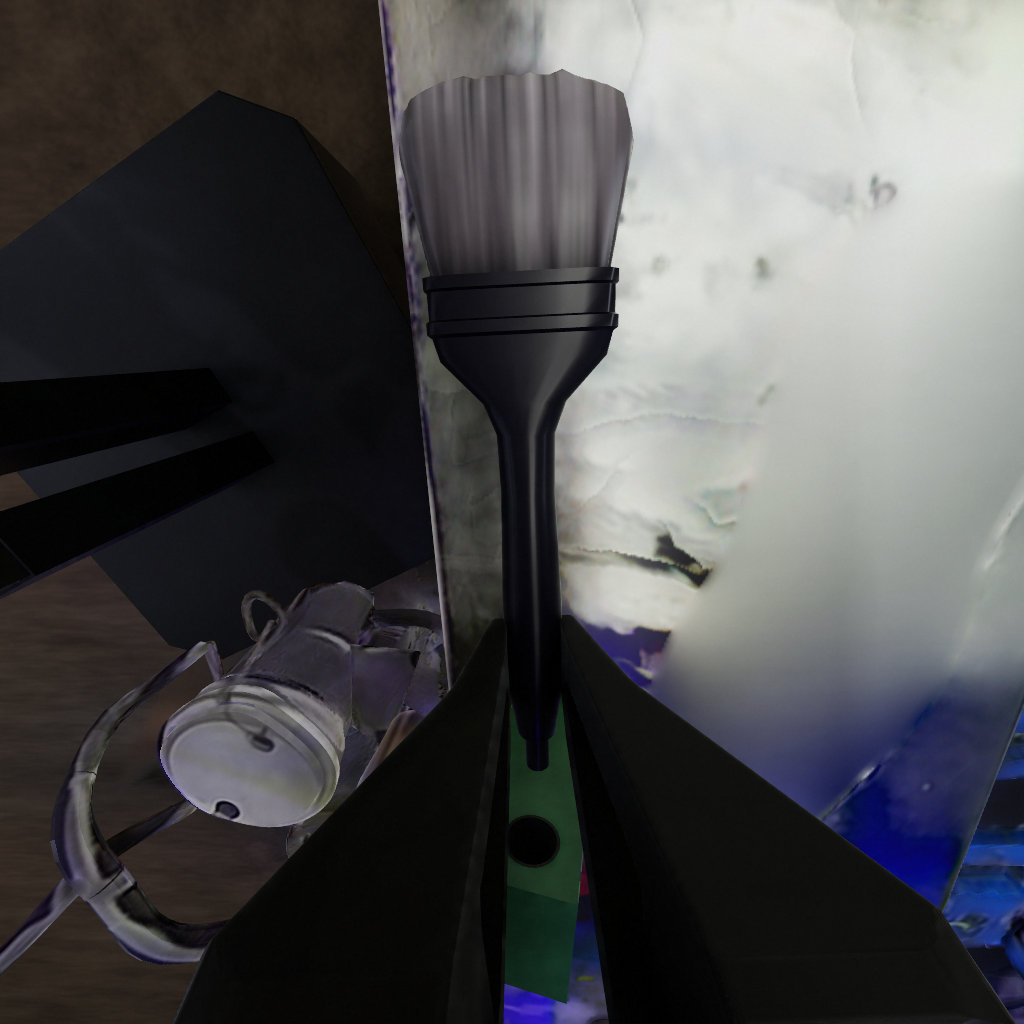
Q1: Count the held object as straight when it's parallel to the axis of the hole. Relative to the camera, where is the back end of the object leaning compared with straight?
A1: Away from the camera
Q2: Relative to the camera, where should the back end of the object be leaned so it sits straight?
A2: Toward the camera
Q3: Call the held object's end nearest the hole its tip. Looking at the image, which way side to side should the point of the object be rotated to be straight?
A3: Left
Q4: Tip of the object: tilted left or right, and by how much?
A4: Right by 4.8°
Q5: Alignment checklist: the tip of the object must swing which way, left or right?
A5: left
